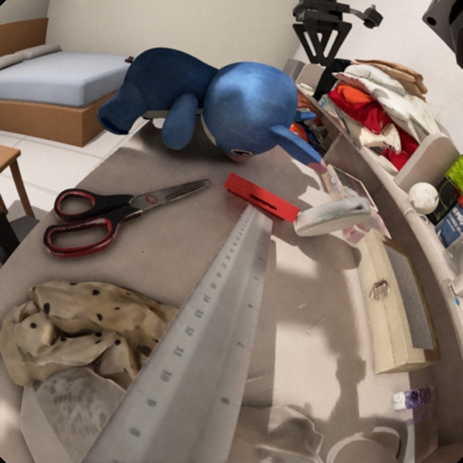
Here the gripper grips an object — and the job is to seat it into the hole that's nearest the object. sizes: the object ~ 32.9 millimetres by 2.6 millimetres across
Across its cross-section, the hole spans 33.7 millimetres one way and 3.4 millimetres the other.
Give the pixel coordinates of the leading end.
(260, 213)

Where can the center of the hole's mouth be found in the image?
(263, 202)

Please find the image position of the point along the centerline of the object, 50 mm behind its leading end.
(255, 227)

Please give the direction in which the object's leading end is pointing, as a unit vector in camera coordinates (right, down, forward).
[0.21, -0.33, 0.92]

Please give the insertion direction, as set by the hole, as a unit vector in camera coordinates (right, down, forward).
[0.08, -0.18, 0.98]

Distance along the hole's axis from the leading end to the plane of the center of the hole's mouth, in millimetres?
Can't tell exactly from nearly end-on: roughly 0 to 20 mm. A look from the side would settle it.

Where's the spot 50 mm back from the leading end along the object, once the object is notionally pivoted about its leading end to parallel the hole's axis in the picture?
(262, 218)

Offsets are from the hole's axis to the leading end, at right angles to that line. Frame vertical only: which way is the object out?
Toward the bottom

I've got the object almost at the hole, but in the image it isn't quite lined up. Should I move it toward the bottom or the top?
top

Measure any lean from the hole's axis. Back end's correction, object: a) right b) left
a

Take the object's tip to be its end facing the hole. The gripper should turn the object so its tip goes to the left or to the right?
So the tip goes to the left.

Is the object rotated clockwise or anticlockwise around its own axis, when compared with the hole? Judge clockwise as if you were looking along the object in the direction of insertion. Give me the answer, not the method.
clockwise

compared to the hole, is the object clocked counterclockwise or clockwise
clockwise

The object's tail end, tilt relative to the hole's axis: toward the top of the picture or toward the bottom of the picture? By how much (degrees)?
down, 9°

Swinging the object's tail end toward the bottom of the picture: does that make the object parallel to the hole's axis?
no
